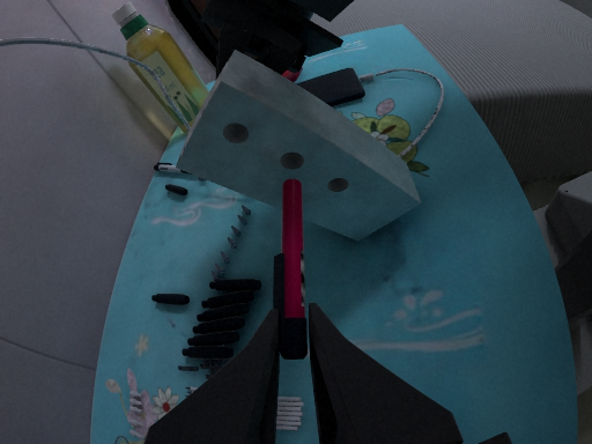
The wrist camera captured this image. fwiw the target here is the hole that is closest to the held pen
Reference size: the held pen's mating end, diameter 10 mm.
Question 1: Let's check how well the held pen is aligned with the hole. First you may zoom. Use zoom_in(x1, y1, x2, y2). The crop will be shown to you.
zoom_in(230, 120, 350, 240)
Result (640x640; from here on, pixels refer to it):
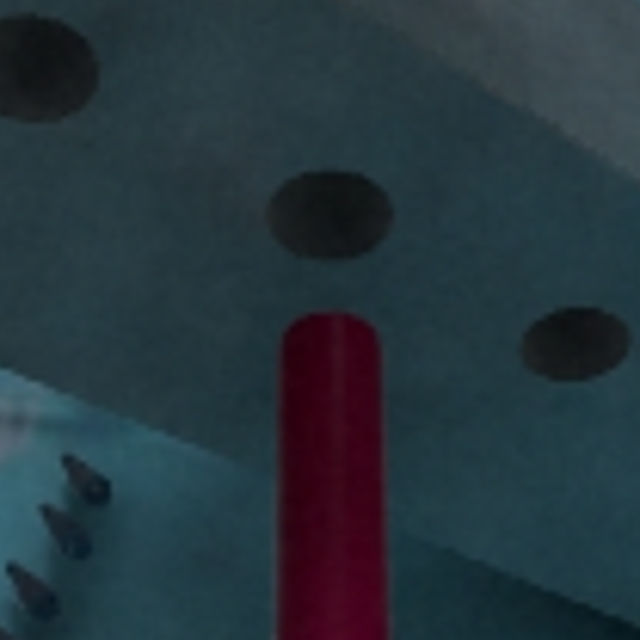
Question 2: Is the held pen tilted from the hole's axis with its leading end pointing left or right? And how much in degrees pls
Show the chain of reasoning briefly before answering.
Leading end at (329, 339)
20 mm back along its center line: (331, 523)
If it were straight, that would be at (332, 508)
The difference has a component of 1.5 px left
At about 11.28 px/mm, that's 1.5 / 11.28 = 0.1 mm
Its rear end leans asin(0.1 / 20) = 0° that way
So: 0°
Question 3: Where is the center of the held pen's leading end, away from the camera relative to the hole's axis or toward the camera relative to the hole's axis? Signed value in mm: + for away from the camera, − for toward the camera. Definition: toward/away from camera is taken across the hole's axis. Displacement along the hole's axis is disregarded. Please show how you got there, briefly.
Leading end at (329, 339), hole at (329, 216)
Gap along the axis ≈ 13.0 mm
Pushed straight in, it lands at (328, 244)
Its miss has a component of 27.6 px away from the camera
Scale that way ≈ 7.08 px/mm
Offset = 27.6 / 7.08 = 3.9 mm
So: 3.9
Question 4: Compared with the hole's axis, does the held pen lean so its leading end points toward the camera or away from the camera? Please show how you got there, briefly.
Leading end at (329, 339)
20 mm back along its center line: (331, 523)
If it were straight, that would be at (332, 508)
The difference has a component of 15.7 px away from the camera
At about 6.45 px/mm, that's 15.7 / 6.45 = 2.4 mm
Its rear end leans asin(2.4 / 20) = 7° that way, so its leading end points toward the camera
So: toward
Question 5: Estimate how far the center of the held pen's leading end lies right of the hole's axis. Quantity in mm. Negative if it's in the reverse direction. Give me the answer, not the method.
-0.2
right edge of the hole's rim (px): (394, 216)
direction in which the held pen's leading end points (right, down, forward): [-0.01, -0.89, 0.45]
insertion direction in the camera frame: [-0.02, -0.83, 0.56]
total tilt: 7°
